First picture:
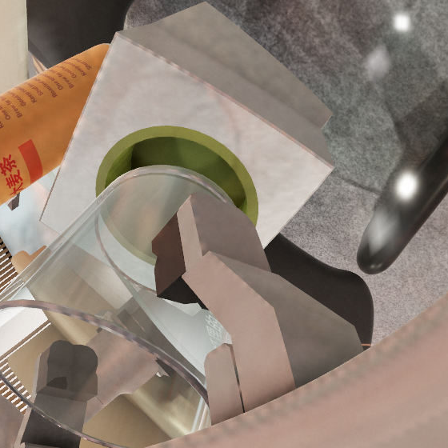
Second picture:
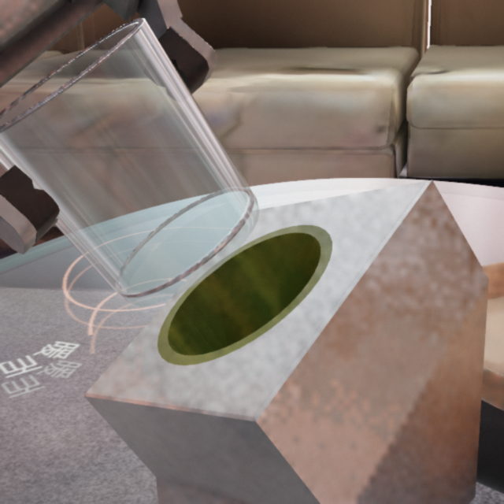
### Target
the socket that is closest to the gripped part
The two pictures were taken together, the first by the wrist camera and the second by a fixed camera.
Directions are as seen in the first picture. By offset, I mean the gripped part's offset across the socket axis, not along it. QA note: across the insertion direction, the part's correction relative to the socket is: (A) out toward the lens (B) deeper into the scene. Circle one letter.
B

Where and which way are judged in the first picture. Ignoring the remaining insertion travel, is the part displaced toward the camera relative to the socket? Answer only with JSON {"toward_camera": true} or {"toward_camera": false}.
{"toward_camera": true}

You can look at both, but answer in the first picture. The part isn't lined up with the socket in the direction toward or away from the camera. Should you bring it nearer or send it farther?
Farther

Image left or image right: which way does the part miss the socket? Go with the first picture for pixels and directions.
Image right
